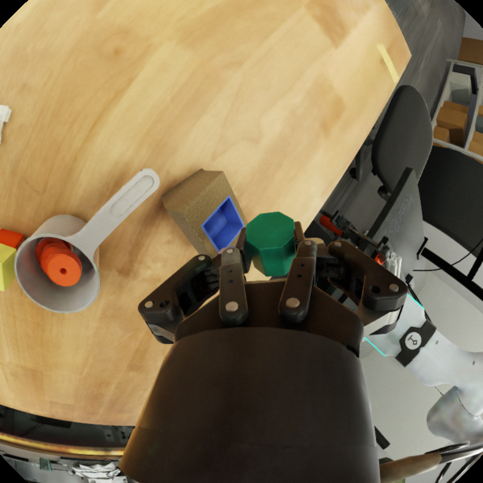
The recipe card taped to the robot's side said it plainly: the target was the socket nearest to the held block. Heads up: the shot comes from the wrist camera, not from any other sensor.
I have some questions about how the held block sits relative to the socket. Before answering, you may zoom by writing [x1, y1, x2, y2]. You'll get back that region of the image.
[180, 150, 320, 290]
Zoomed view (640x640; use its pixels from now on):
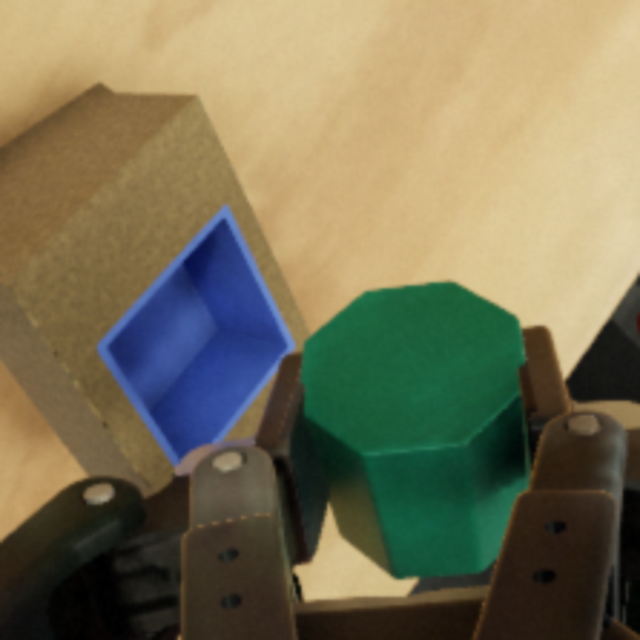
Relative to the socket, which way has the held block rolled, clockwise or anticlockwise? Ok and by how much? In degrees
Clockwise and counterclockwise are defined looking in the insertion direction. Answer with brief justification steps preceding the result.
Across its leading end, its midline runs from (317, 414) to (386, 355)
Matched to the socket, that would run from (318, 416) to (386, 354)
So it's rolled about 3° clockwise
Answer: clockwise, 3 degrees
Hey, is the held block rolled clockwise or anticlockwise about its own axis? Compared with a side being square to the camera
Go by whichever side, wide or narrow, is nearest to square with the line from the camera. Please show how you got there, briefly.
Across its leading end, its midline runs from (317, 414) to (386, 355)
Square to the camera, that would run from (326, 425) to (379, 343)
So it's rolled about 27° clockwise
Answer: clockwise
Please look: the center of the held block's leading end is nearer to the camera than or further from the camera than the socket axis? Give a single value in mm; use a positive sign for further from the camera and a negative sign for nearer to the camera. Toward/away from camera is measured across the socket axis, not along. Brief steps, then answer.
Leading end at (352, 384), socket at (205, 346)
Gap along the axis ≈ 37.8 mm
Pushed straight in, it lands at (209, 346)
Its miss has a component of 3.8 px further from the camera
Scale that way ≈ 3.22 px/mm
Offset = 3.8 / 3.22 = 1.2 mm
Answer: 1.2
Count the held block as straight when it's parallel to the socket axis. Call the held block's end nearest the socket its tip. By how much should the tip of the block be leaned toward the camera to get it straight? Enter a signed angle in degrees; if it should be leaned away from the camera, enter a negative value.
2°
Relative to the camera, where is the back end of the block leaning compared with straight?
Toward the camera
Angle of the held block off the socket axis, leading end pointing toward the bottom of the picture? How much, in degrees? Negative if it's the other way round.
-15
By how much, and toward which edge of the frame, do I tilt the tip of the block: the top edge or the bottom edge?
15° toward the bottom edge
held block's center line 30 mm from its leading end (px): (472, 463)
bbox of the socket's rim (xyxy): [106, 216, 288, 473]
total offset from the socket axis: 1.2 mm
